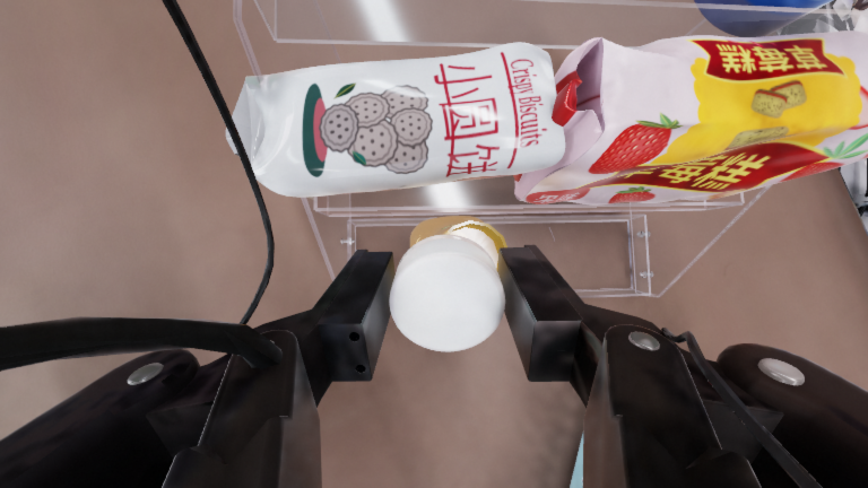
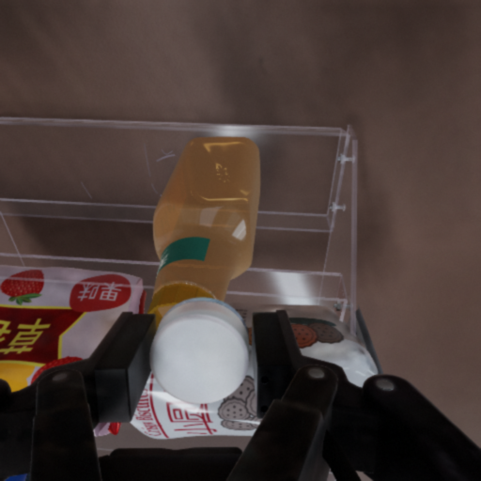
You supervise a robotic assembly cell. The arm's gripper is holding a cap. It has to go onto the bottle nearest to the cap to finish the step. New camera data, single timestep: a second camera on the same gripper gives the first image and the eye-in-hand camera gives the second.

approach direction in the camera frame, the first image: [-0.06, 0.07, 1.00]
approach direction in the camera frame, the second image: [0.09, -0.60, 0.79]
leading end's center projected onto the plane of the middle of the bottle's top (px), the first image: (443, 279)
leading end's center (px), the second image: (202, 340)

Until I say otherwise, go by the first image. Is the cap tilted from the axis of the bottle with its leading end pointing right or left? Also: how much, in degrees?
right, 5°

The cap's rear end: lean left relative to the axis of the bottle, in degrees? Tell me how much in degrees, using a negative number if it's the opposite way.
5

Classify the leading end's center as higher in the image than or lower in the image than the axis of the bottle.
lower

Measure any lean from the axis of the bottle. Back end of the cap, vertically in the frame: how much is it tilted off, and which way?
24°, down

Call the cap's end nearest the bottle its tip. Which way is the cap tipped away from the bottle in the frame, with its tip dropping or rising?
rising
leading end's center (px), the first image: (446, 282)
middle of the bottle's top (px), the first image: (473, 257)
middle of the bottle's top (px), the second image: (180, 327)
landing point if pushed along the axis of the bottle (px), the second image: (207, 316)
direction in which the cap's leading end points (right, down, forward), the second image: [-0.02, -0.23, 0.97]
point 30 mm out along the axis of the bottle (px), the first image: (492, 256)

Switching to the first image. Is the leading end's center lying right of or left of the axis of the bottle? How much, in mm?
left, 13.3 mm
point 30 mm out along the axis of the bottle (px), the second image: (164, 385)
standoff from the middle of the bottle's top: 13.3 mm
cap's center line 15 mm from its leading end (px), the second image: (199, 358)
